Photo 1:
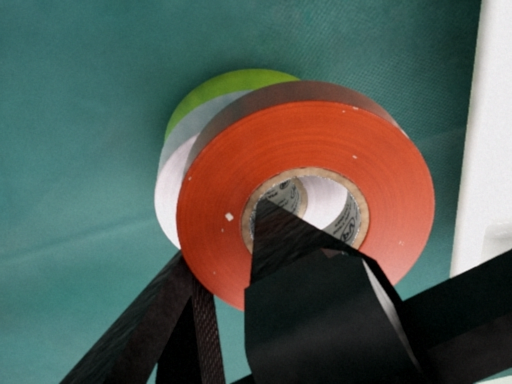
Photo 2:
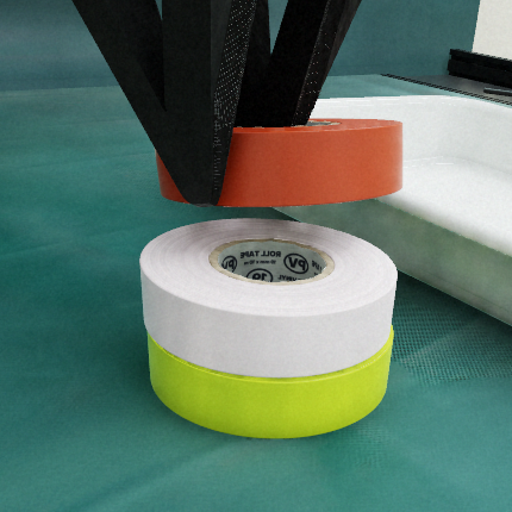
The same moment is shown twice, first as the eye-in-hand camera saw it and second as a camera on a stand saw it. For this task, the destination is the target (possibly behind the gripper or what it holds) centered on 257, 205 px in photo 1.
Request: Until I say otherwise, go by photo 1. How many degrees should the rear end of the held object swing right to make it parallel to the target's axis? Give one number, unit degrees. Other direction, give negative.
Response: 0
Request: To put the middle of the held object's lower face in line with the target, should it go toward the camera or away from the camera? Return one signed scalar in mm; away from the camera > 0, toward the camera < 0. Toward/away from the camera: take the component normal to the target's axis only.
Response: +16
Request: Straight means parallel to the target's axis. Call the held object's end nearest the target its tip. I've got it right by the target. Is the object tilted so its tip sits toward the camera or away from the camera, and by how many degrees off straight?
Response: Tip away from the camera, 11°
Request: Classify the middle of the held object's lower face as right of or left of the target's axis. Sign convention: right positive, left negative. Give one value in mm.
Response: +14
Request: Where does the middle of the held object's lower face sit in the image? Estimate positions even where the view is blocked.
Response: (297, 193)
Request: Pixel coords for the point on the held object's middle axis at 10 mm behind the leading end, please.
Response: (301, 209)
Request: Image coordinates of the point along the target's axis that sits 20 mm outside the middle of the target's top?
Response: (261, 244)
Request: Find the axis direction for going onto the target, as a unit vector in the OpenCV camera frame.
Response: [-0.07, -0.63, 0.77]
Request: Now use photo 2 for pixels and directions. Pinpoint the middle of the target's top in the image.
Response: (272, 259)
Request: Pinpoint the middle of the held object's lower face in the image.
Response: (284, 188)
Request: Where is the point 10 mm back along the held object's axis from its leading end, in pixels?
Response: (281, 155)
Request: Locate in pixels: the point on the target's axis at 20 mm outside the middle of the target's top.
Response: (274, 193)
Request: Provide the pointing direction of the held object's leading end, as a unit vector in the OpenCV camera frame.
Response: [0.01, 0.91, 0.40]
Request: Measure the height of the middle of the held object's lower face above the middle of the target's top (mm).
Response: 16
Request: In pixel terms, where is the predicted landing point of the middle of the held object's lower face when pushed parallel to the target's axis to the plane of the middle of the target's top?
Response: (282, 235)
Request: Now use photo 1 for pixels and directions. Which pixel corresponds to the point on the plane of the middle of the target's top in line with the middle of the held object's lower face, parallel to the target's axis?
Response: (292, 165)
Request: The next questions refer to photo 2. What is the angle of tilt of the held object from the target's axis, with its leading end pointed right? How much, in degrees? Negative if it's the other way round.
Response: +6
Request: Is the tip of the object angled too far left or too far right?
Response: Too far right
